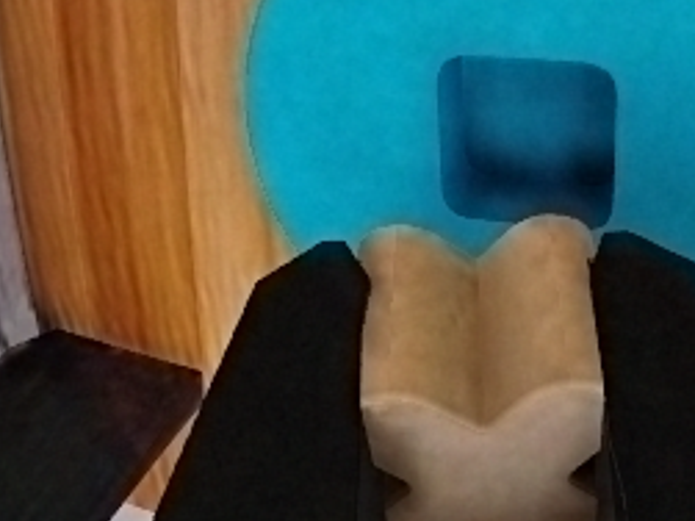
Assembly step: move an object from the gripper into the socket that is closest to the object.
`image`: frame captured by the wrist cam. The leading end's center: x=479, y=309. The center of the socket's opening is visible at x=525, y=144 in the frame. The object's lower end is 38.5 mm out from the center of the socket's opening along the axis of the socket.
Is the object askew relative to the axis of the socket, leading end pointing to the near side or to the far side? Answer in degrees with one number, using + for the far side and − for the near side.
-3

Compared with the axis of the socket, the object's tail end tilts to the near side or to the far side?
far side

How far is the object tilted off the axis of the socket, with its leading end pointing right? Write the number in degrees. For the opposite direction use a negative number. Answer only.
-17

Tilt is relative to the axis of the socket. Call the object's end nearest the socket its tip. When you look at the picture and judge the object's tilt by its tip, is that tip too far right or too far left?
The tip is too far left.

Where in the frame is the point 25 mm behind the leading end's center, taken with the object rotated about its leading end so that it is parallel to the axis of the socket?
x=420, y=454

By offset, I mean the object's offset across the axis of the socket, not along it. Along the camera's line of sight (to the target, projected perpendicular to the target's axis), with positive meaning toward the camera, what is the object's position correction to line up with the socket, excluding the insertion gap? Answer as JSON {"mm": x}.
{"mm": 2.5}

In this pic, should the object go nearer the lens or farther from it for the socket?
Nearer

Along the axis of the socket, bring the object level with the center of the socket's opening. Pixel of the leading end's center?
x=537, y=165

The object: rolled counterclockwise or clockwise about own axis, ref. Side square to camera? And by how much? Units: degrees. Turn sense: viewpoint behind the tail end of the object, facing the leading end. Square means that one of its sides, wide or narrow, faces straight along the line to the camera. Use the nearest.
counterclockwise, 2°

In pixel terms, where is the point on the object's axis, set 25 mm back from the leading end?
x=488, y=484

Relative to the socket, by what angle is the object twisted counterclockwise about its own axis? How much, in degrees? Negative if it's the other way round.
2

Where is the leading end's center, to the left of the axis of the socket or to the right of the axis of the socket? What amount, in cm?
right, 0.27 cm

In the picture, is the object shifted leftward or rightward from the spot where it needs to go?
It's shifted rightward.
